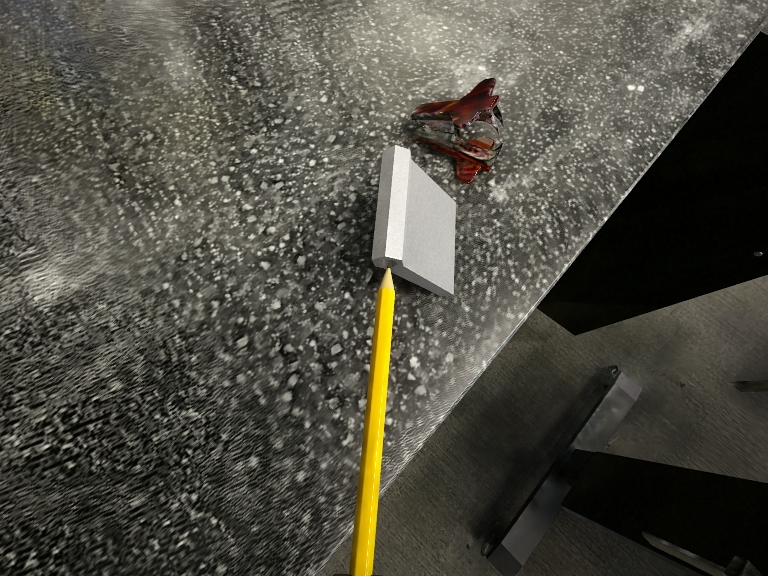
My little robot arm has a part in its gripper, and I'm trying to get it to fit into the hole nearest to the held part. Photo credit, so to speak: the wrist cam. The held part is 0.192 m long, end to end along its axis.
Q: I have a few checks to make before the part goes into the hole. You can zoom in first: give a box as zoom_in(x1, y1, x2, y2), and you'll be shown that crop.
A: zoom_in(330, 240, 430, 340)
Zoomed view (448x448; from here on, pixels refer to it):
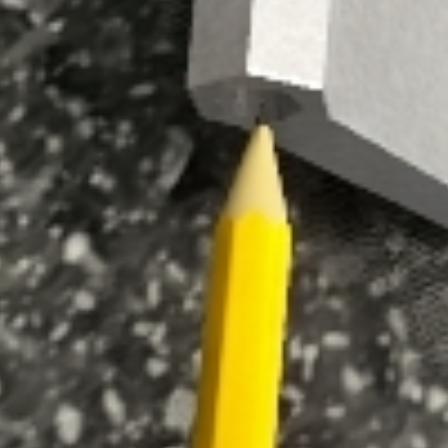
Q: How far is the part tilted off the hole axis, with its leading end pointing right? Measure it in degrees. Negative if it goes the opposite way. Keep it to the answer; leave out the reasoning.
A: 0
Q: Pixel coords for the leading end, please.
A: (264, 102)
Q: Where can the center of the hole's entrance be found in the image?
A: (259, 104)
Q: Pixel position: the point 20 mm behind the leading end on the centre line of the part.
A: (247, 289)
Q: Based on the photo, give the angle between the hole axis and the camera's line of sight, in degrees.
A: 68°
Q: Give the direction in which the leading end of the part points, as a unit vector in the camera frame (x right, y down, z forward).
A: [0.09, -0.92, 0.39]
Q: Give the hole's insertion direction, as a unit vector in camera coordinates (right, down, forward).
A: [0.08, -0.95, 0.31]
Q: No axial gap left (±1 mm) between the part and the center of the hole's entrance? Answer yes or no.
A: yes
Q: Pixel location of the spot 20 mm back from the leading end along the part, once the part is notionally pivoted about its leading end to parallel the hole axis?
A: (247, 295)
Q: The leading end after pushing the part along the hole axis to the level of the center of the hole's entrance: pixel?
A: (264, 98)
